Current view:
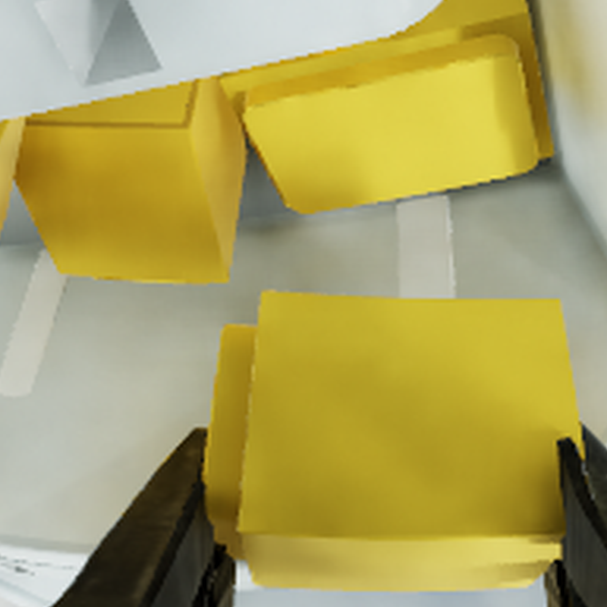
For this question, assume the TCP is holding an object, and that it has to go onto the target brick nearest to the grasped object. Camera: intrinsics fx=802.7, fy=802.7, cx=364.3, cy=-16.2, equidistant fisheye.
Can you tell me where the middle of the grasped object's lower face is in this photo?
(400, 353)

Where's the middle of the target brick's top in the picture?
(395, 143)

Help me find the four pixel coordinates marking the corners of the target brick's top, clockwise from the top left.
(233, 109), (518, 48), (542, 171), (292, 218)

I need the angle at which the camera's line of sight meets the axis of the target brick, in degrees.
46 degrees

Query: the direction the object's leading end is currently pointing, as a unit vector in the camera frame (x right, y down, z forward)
[0.01, -0.59, 0.81]

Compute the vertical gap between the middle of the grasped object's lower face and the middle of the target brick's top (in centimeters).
3.0 cm

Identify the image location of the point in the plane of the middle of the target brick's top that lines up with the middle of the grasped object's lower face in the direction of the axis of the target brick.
(395, 197)

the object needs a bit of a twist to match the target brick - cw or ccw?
ccw

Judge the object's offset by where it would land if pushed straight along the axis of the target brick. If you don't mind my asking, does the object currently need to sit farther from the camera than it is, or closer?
closer

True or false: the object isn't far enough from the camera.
False

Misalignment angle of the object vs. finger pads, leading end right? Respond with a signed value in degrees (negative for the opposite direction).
0

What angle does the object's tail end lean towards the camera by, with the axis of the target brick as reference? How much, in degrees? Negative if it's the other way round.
-1

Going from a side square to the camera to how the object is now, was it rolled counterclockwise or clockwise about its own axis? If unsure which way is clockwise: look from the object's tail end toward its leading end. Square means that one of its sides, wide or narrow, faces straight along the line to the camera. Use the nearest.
clockwise

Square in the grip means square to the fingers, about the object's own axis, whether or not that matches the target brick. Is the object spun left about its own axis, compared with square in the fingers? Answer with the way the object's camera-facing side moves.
no
